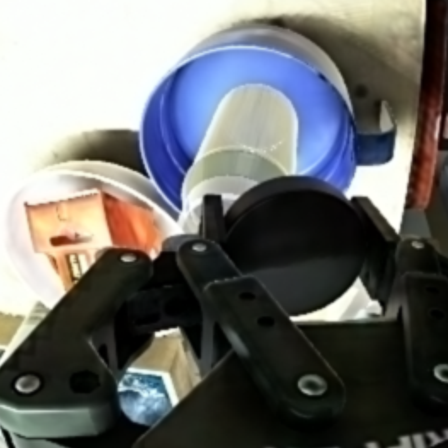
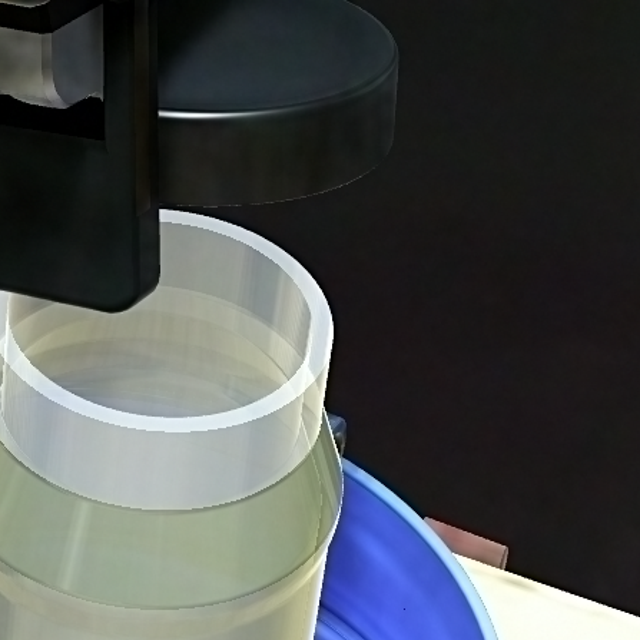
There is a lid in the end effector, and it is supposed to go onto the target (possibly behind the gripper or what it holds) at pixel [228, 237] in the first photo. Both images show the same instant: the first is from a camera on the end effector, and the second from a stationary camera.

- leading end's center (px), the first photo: (289, 241)
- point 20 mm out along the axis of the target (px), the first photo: (218, 274)
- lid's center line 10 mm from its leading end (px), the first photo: (294, 257)
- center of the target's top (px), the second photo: (160, 316)
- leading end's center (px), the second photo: (185, 124)
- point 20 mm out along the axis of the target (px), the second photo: (175, 179)
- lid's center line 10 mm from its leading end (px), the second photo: (188, 45)
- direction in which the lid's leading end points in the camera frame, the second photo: [-0.08, 0.89, 0.46]
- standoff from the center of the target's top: 9.7 mm
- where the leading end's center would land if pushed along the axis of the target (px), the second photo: (178, 188)
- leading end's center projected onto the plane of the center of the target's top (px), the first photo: (290, 224)

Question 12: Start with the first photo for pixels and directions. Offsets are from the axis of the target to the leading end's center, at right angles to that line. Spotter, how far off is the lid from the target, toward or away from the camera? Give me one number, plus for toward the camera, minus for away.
+11.1 mm

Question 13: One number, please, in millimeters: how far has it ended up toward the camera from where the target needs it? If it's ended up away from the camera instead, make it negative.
+11.1 mm

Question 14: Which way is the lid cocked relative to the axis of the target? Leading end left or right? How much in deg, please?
11° left

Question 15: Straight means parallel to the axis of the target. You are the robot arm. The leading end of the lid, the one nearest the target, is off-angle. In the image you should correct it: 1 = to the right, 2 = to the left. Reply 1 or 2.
1

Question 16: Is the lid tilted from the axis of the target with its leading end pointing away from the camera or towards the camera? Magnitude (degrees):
10° away
